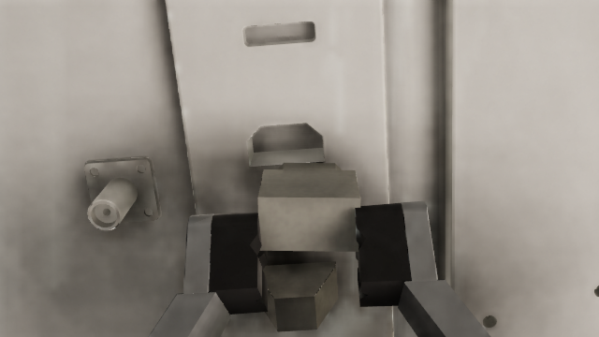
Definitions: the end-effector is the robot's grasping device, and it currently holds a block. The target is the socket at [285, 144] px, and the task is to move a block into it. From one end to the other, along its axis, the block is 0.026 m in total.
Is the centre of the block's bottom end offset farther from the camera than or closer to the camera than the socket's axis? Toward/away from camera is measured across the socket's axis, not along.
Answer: Farther
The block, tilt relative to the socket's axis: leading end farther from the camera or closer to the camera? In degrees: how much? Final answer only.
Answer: Closer, 1 deg
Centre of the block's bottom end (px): [309, 178]
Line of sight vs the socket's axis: 18 deg
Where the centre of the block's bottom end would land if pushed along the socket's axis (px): [309, 174]
